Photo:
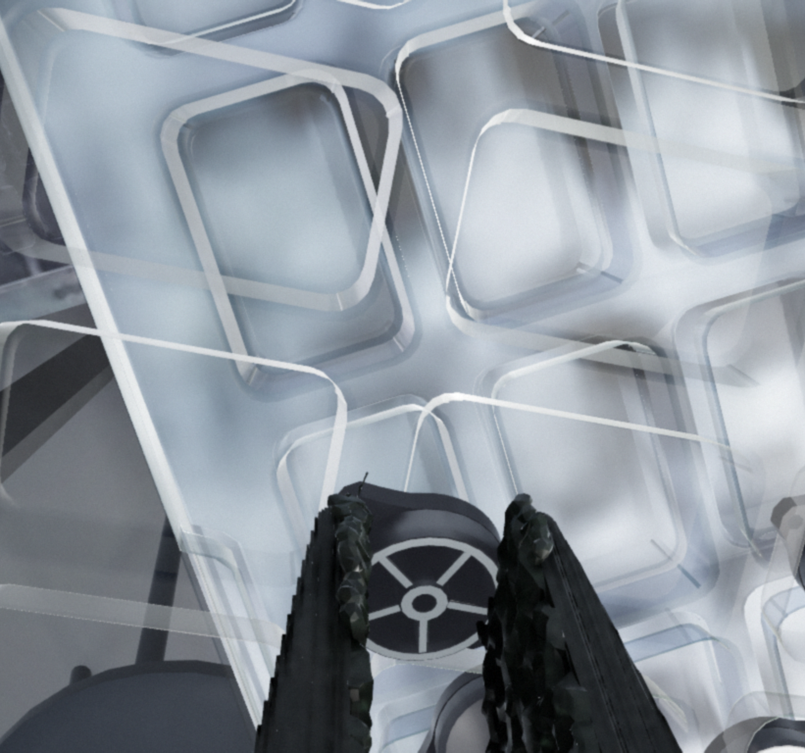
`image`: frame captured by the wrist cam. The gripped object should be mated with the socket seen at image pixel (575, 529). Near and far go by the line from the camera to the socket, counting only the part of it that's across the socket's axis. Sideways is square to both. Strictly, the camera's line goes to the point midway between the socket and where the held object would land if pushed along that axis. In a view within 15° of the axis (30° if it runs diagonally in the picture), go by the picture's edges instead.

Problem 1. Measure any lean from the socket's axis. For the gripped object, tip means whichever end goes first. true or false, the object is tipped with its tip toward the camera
true
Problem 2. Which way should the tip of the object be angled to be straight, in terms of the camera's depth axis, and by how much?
Away from the camera, 19°
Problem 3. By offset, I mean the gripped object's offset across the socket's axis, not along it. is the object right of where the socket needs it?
no
